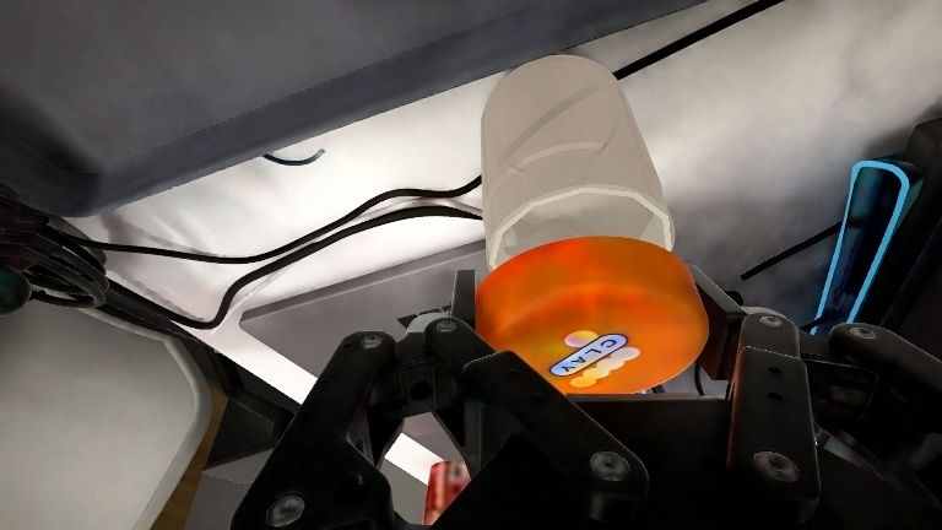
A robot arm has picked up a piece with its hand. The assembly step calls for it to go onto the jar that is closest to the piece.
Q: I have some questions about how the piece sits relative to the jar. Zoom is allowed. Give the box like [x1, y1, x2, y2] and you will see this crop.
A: [340, 70, 740, 470]
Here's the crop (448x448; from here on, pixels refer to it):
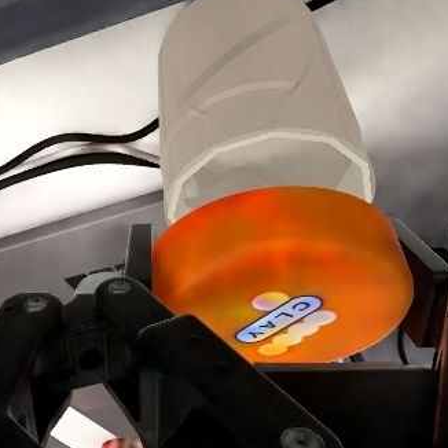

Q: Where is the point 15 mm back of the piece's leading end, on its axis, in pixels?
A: [275, 311]

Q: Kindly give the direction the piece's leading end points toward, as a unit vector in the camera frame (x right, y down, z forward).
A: [-0.01, -0.78, 0.63]

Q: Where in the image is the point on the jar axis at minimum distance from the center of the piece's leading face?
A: [278, 264]

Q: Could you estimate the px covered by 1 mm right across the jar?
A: 3.2

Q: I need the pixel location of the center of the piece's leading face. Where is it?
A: [267, 266]

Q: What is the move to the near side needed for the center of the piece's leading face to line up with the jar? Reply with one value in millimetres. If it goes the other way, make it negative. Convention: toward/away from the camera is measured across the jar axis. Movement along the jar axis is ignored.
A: 0.2

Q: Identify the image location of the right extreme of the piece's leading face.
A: [395, 245]

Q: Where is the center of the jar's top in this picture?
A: [267, 207]

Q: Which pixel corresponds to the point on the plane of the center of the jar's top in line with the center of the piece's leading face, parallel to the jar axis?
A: [257, 210]

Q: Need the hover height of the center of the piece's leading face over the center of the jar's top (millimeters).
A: 22.1 mm

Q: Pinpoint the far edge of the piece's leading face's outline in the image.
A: [278, 321]

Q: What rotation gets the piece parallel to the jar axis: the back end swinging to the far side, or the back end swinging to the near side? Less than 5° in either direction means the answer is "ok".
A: ok

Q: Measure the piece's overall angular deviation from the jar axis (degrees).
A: 1°
